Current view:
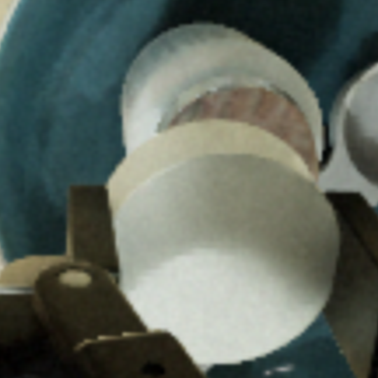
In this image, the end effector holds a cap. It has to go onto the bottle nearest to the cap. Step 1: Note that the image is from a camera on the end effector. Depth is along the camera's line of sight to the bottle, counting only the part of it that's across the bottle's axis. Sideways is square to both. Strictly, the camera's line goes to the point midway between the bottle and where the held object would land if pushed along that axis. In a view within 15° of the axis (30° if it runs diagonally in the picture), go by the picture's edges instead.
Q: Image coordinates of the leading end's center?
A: x=207, y=224
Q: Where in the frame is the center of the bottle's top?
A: x=240, y=165
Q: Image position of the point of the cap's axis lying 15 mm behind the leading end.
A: x=220, y=261
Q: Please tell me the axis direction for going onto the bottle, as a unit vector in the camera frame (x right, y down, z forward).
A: [0.03, -0.27, 0.96]
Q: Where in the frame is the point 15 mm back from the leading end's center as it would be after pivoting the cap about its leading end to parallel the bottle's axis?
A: x=217, y=249
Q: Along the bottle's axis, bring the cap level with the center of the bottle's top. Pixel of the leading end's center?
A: x=193, y=185
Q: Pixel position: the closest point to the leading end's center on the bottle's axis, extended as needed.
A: x=263, y=201
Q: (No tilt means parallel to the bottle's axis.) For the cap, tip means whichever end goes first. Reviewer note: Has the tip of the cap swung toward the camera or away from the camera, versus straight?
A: The tip has swung 9° toward the camera.
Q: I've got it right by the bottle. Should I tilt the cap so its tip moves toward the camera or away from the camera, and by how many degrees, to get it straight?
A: Tip away from the camera, 9°
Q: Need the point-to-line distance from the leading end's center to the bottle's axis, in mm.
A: 11.6 mm
